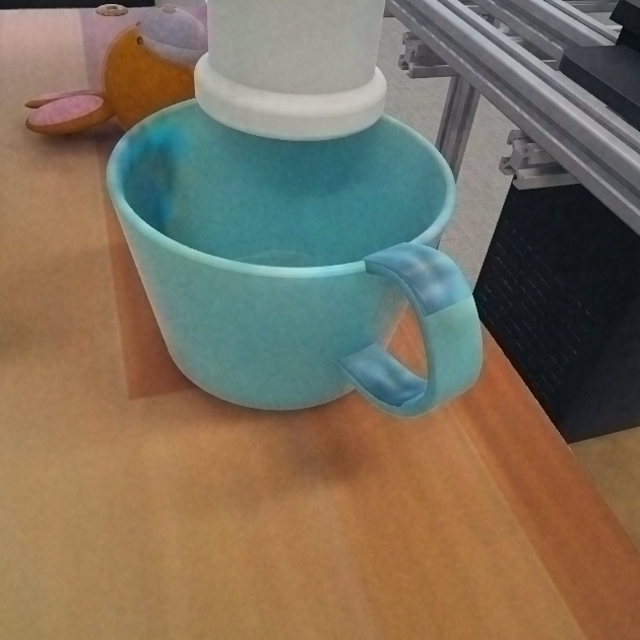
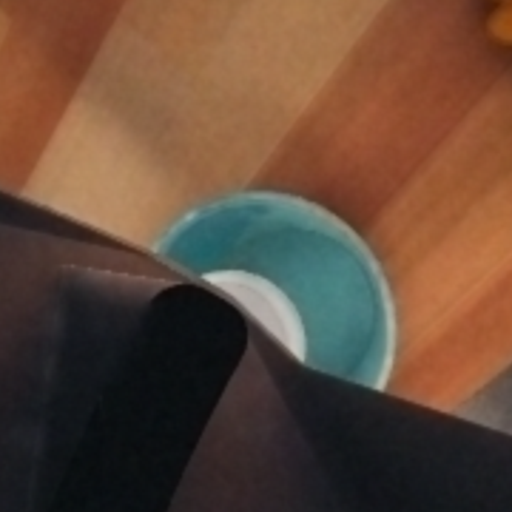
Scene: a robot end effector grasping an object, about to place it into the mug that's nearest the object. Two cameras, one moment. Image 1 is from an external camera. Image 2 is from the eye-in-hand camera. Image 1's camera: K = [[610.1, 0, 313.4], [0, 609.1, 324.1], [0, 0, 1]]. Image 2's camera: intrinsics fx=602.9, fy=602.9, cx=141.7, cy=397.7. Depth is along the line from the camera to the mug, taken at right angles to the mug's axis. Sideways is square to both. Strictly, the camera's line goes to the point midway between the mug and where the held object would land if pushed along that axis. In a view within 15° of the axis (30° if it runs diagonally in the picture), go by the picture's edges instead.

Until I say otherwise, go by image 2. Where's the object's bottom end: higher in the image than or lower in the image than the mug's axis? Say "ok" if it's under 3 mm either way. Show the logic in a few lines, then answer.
Leading end at (231,346), mug at (247,336)
Gap along the axis ≈ 10.9 mm
Pushed straight in, it lands at (248,337)
Its miss has a component of 1.2 px toward the bottom of the picture
Scale that way ≈ 4.67 px/mm
Offset = 1.2 / 4.67 = 0.3 mm
=> ok
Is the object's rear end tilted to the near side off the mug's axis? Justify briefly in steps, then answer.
If it were straight, the object would be seen about 22° from end-on
It's seen about 19° from end-on
Its rear end leans 22 - 19 = 3° to the near side, so its leading end points to the far side
=> yes
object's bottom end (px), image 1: (290,101)
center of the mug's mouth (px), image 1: (285,163)
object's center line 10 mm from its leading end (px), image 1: (294,35)
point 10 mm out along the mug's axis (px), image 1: (288,106)
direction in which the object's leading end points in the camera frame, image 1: [-0.09, 0.74, 0.66]
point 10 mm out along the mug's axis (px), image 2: (232,344)
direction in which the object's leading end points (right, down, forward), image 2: [0.42, -0.23, 0.88]
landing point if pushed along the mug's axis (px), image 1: (286,163)
